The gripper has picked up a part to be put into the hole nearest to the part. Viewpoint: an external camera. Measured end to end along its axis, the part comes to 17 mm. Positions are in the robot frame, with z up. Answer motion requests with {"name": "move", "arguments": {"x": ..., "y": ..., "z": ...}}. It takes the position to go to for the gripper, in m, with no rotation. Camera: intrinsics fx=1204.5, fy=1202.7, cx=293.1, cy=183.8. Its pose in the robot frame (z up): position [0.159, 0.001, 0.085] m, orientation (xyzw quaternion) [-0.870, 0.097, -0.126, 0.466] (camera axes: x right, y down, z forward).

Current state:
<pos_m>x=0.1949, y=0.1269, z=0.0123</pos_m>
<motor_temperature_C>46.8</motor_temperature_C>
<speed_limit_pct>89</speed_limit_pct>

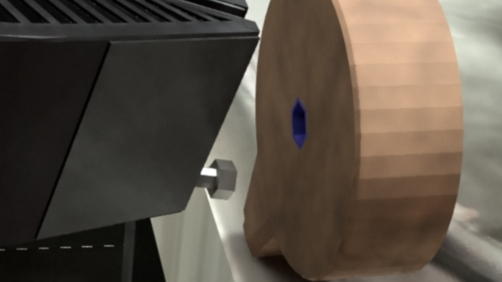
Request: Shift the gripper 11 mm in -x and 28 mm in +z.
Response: {"name": "move", "arguments": {"x": 0.1839, "y": 0.1269, "z": 0.0403}}
